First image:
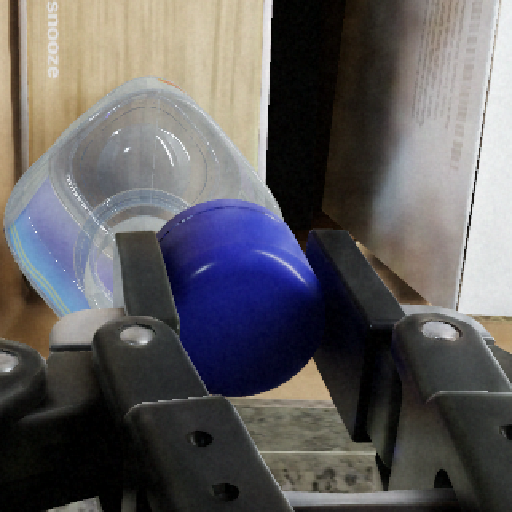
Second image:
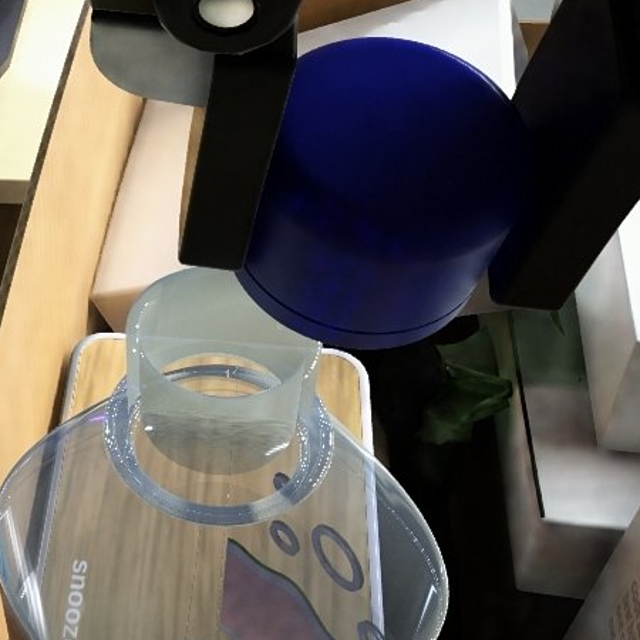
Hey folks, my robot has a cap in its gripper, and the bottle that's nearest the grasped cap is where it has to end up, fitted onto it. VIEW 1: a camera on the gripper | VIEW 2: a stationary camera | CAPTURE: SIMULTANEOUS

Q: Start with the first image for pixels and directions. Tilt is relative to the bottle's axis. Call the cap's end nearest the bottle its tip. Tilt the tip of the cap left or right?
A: Right
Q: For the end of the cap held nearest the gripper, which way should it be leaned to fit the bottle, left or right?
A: left
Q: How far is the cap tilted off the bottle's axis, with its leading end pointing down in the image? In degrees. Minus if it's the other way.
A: -13
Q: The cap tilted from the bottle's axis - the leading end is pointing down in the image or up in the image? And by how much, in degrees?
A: 13° up
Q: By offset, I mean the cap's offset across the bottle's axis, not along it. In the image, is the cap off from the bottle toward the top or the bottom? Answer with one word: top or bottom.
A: top
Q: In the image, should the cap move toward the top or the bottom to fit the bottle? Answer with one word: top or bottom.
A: bottom
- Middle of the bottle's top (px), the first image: x=144, y=282
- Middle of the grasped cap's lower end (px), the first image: x=221, y=272
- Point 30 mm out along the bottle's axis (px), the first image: x=145, y=325
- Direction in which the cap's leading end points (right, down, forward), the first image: [-0.05, -0.41, 0.91]
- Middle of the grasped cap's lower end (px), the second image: x=348, y=240
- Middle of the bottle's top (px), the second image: x=222, y=331
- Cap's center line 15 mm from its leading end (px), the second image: x=379, y=167
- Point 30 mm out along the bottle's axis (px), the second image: x=234, y=152
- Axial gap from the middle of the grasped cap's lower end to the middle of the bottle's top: 12.5 mm
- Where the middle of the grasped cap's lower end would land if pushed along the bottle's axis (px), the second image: x=336, y=309
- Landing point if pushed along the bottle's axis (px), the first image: x=216, y=257
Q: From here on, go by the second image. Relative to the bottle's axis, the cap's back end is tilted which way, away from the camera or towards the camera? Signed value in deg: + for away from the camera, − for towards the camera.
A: -13
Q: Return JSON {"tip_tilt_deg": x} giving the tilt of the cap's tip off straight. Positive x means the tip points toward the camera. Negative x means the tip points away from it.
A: {"tip_tilt_deg": -13}
